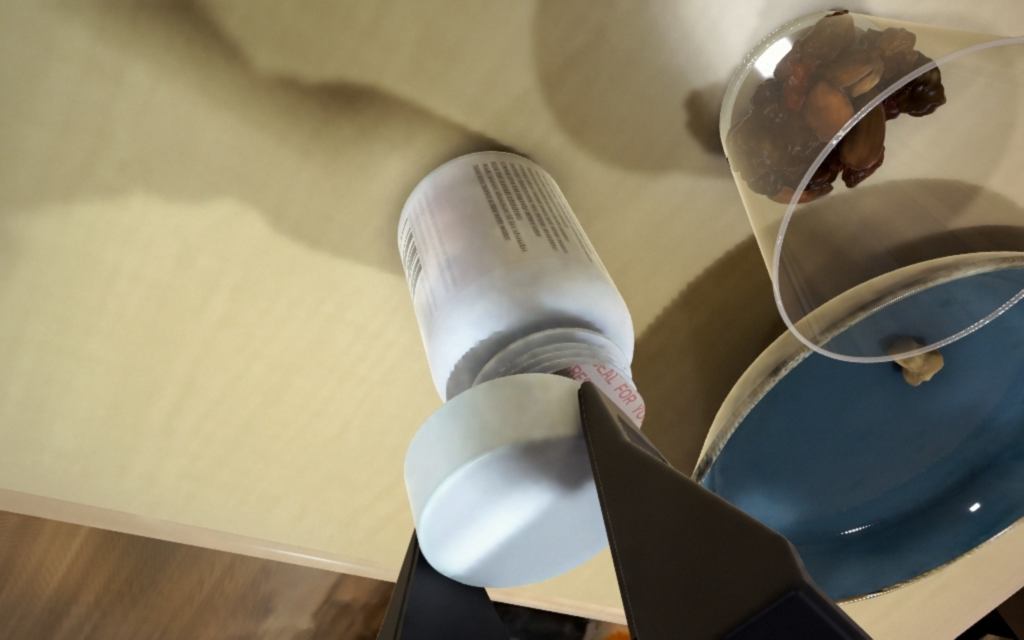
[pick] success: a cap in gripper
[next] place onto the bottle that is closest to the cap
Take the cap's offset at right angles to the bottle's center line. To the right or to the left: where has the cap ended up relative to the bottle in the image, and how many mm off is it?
To the left, 13 mm
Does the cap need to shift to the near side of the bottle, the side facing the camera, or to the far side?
far
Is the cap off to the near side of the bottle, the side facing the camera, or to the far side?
near
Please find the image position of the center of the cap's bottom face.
[510, 453]
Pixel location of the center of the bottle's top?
[568, 431]
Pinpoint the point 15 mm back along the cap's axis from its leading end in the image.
[529, 510]
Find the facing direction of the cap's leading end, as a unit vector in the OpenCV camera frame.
[-0.25, -0.61, 0.76]
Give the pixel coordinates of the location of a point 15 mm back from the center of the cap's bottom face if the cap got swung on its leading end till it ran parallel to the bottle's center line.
[529, 510]
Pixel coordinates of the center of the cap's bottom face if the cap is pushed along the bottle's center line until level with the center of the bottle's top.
[501, 426]
